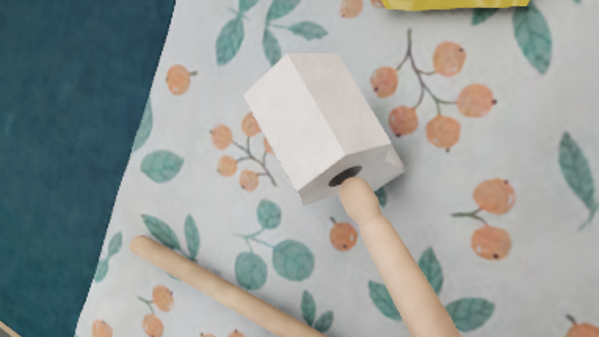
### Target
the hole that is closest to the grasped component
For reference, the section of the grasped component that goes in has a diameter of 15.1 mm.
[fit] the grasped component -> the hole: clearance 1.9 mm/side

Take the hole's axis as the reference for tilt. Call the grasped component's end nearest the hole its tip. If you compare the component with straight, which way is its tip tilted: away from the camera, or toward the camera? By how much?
Away from the camera, 15 degrees

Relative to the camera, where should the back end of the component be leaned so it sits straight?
Away from the camera

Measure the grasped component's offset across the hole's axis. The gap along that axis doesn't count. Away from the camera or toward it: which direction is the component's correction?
Away from the camera.
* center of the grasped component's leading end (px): (348, 180)
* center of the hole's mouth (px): (345, 176)
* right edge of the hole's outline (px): (362, 166)
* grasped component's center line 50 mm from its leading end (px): (400, 273)
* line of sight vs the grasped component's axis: 60 degrees
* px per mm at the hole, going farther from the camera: 0.6
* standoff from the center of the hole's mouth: 4.7 mm
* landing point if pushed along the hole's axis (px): (343, 171)
